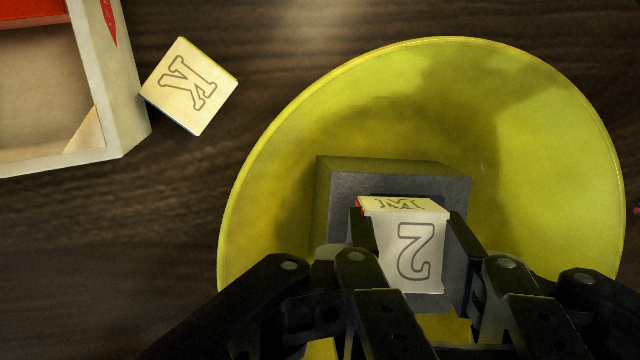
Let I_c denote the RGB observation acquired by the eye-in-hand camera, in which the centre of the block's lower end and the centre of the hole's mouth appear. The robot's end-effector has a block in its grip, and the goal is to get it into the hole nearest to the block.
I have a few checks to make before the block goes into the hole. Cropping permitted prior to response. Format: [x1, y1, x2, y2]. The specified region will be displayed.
[290, 80, 500, 290]
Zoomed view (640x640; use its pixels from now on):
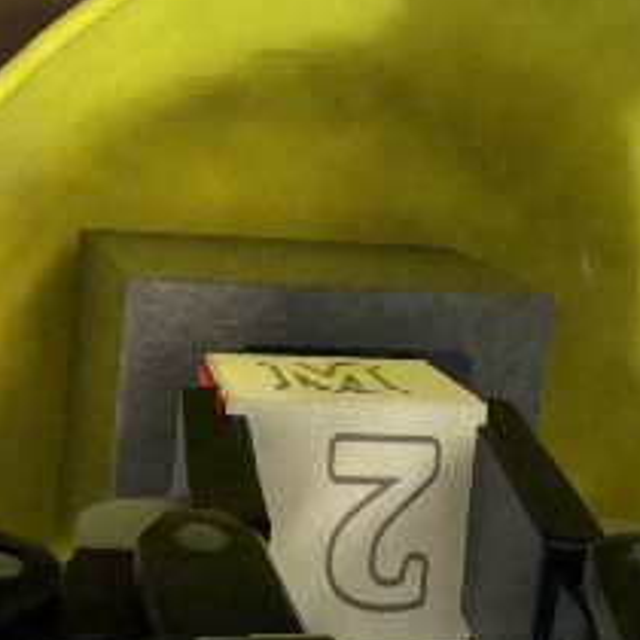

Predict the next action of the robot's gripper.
Tilt the block's tail end 11.0° right and 7.7° down in the image, pivoting on its leading end. Roll it 2.3° clockwise, as seen from its tail end. Move the block 10.3 mm right and 5.6 mm down in the image. Then guide it straight in.

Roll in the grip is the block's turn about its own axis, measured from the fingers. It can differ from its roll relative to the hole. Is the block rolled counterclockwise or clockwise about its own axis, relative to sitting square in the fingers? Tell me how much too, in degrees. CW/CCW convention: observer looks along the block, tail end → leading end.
counterclockwise, 0.8°

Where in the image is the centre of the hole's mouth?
(342, 463)

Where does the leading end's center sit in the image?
(308, 463)

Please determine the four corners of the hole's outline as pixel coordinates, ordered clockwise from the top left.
(236, 344), (475, 352), (441, 574), (210, 575)

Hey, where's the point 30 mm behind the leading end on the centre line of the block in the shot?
(350, 519)

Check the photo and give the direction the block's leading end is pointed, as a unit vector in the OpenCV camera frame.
[0.00, -0.10, 0.99]

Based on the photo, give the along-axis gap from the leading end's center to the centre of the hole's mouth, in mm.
12.9 mm

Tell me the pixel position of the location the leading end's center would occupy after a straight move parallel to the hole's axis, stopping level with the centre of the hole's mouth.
(277, 432)
